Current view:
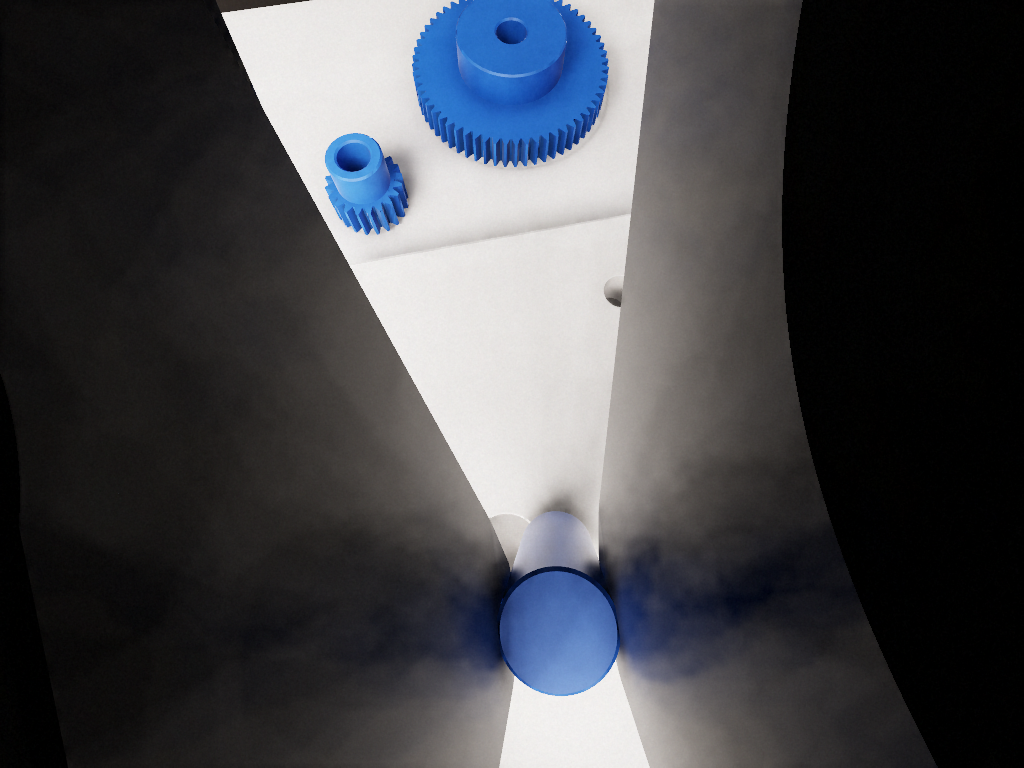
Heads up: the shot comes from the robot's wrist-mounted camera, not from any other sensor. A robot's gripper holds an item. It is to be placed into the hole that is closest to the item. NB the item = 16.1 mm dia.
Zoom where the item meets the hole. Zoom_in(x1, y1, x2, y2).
zoom_in(390, 380, 690, 680)
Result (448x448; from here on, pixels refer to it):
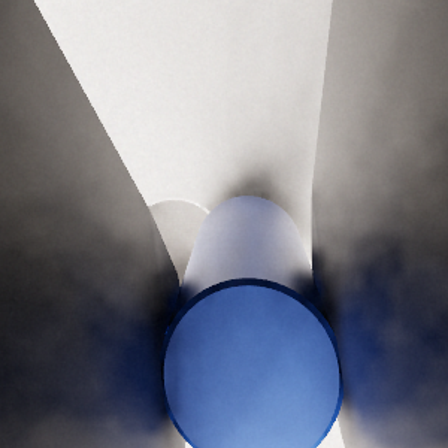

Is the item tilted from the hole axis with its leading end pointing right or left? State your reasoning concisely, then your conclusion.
Leading end at (248, 249)
30 mm back along its center line: (249, 308)
If it were straight, that would be at (276, 265)
The difference has a component of 27.9 px left
At about 8.84 px/mm, that's 27.9 / 8.84 = 3.2 mm
Its back end leans asin(3.2 / 30) = 6° that way, so its leading end points right
Answer: Right

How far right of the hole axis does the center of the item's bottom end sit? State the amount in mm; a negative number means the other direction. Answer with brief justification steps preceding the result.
Leading end at (248, 249), hole at (174, 254)
Gap along the axis ≈ 3.6 mm
Pushed straight in, it lands at (246, 247)
Its miss has a component of 71.3 px right
Scale that way ≈ 6.37 px/mm
Offset = 71.3 / 6.37 = 11.2 mm
Answer: 11.2

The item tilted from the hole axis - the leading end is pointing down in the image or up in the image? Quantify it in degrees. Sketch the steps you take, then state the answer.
Leading end at (248, 249)
30 mm back along its center line: (249, 308)
If it were straight, that would be at (276, 265)
The difference has a component of 42.8 px down in the image
At about 9.43 px/mm, that's 42.8 / 9.43 = 4.5 mm
Its back end leans asin(4.5 / 30) = 9° that way, so its leading end points up in the image
Answer: Up, 9°

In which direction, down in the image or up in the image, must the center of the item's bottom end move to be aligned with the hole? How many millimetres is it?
Down, 1.0 mm
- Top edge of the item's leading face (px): (247, 195)
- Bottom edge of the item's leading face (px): (249, 304)
